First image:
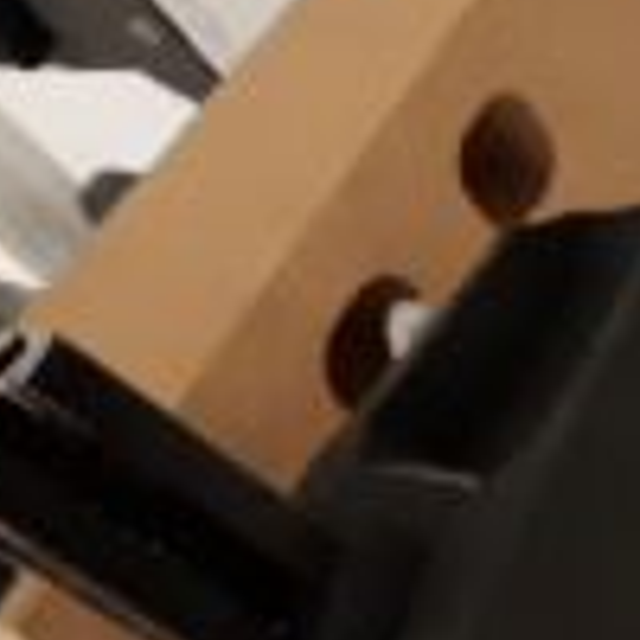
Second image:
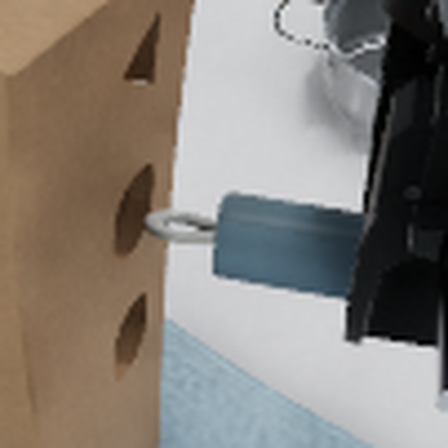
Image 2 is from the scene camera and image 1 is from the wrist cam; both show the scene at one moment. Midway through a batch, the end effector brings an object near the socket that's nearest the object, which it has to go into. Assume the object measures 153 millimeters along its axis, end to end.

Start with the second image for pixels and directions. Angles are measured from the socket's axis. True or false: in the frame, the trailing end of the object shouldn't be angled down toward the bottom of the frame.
False

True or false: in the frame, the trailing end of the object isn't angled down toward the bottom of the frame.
True

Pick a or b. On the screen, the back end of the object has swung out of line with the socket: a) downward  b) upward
b

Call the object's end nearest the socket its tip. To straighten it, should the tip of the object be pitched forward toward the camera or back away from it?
The tip should be pitched back away from the camera.
